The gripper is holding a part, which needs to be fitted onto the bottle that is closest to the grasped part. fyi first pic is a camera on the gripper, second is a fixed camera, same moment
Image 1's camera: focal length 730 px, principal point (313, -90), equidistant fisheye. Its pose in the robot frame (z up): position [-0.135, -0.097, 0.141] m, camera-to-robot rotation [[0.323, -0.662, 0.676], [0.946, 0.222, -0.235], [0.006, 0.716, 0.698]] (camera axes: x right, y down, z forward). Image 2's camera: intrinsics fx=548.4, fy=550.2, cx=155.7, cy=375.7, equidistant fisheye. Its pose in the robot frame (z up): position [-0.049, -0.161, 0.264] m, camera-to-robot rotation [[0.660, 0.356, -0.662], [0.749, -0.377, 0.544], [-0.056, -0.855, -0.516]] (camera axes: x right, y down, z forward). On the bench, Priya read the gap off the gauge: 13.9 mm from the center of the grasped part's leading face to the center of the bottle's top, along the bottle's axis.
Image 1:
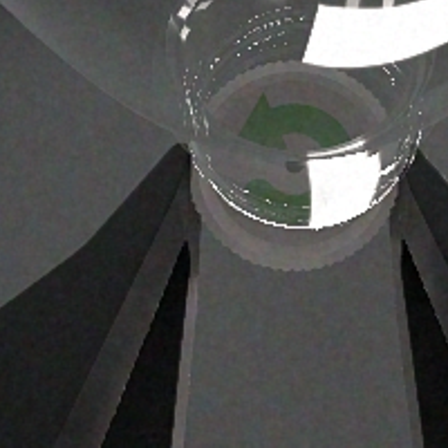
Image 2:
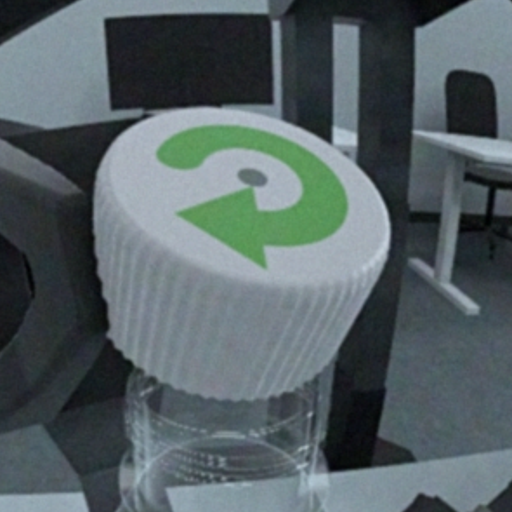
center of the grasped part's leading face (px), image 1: (293, 166)
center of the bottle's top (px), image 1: (303, 130)
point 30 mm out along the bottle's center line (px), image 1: (306, 216)
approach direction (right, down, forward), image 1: [-0.01, -0.72, -0.70]
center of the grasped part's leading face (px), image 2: (221, 289)
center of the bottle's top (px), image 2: (226, 378)
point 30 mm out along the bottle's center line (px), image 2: (224, 155)
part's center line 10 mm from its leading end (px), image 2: (238, 228)
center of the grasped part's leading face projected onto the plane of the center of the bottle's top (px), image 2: (221, 386)
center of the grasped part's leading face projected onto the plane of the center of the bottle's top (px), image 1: (290, 120)
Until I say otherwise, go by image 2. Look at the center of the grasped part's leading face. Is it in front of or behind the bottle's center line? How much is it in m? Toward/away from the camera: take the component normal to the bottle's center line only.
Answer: in front, 0.002 m
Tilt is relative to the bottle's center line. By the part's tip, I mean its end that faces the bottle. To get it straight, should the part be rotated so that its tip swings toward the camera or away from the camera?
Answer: Toward the camera
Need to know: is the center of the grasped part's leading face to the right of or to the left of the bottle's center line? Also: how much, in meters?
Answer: left, 0.001 m
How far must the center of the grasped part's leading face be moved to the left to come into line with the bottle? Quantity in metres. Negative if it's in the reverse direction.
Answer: -0.001
